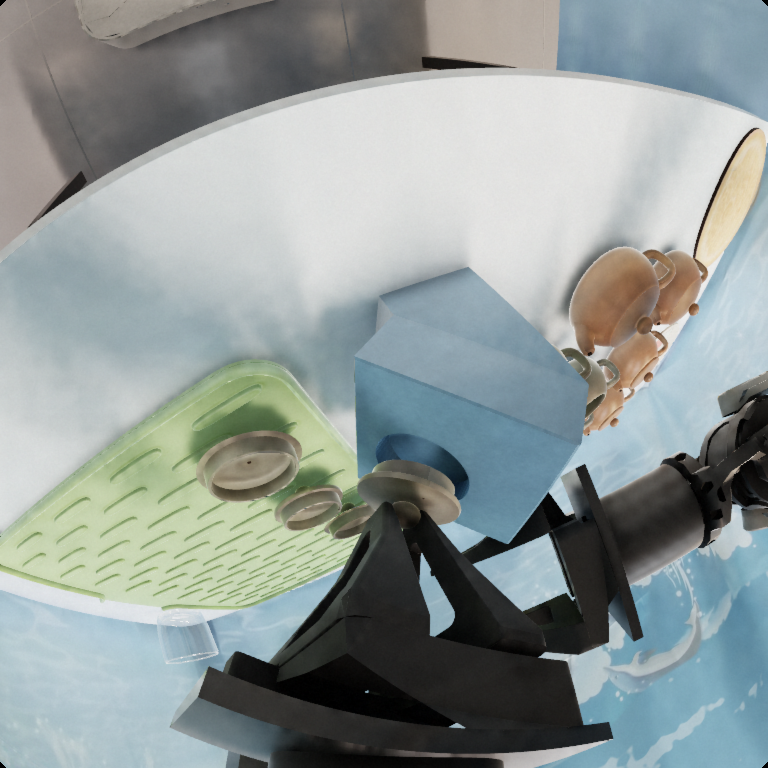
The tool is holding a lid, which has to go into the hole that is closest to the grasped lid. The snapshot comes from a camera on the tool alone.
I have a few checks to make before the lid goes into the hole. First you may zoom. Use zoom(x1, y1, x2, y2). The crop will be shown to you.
zoom(330, 400, 480, 550)
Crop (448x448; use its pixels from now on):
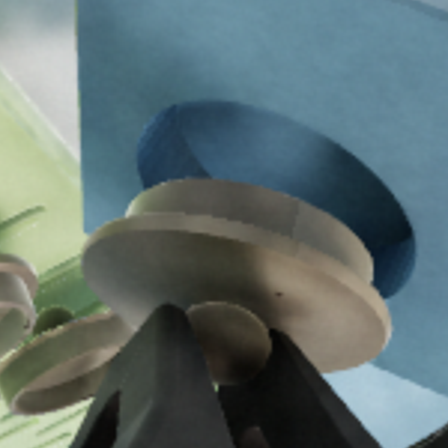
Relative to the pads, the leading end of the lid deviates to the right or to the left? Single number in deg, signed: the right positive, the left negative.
0.0
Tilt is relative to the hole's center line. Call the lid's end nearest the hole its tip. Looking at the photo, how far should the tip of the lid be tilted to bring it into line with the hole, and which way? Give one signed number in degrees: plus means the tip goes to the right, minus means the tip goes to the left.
12.2°
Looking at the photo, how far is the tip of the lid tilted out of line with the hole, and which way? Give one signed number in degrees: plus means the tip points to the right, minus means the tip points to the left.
-12.2°
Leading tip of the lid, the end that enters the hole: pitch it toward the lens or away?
Away
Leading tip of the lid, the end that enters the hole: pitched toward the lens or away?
Toward the lens
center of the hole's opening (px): [271, 212]
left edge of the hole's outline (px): [138, 137]
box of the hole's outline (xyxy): [136, 100, 416, 308]
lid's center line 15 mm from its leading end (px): [222, 338]
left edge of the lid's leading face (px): [130, 204]
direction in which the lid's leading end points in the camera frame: [0.29, -0.72, 0.63]
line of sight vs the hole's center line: 57.4°
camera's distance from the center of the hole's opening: 16.5 cm
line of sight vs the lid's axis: 63.8°
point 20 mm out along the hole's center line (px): [210, 318]
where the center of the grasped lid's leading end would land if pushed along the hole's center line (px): [270, 210]
